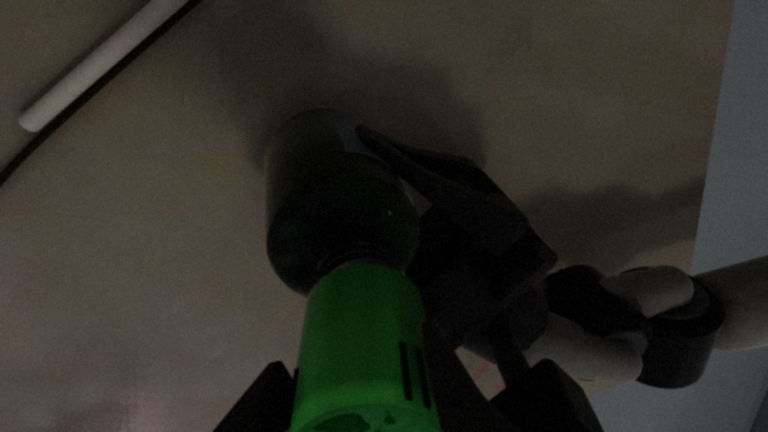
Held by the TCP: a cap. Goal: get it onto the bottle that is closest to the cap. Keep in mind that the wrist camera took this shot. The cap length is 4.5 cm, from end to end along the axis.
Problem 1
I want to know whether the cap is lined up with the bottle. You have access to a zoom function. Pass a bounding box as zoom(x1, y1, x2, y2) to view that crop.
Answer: zoom(210, 172, 470, 432)
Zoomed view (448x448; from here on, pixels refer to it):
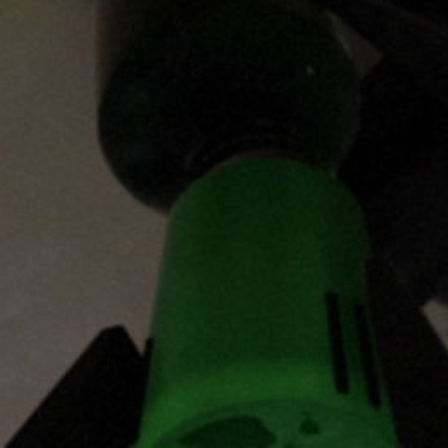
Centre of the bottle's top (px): (257, 202)
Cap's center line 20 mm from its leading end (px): (267, 326)
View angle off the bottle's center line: 45 deg
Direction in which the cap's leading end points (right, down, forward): [-0.06, -0.50, 0.87]
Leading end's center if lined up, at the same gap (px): (269, 243)
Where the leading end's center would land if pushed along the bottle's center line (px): (254, 197)

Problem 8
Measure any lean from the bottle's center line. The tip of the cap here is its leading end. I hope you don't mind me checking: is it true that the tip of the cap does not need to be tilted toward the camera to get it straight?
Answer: No

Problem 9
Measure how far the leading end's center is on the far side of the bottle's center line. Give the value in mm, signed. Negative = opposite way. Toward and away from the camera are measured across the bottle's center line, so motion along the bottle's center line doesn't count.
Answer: -2

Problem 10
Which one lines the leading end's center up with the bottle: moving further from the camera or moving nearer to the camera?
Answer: Further

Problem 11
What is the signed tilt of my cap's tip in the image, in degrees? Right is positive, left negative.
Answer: 10°

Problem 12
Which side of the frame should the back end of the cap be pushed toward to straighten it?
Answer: Right

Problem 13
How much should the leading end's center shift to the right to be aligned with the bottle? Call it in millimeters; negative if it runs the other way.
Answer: 0
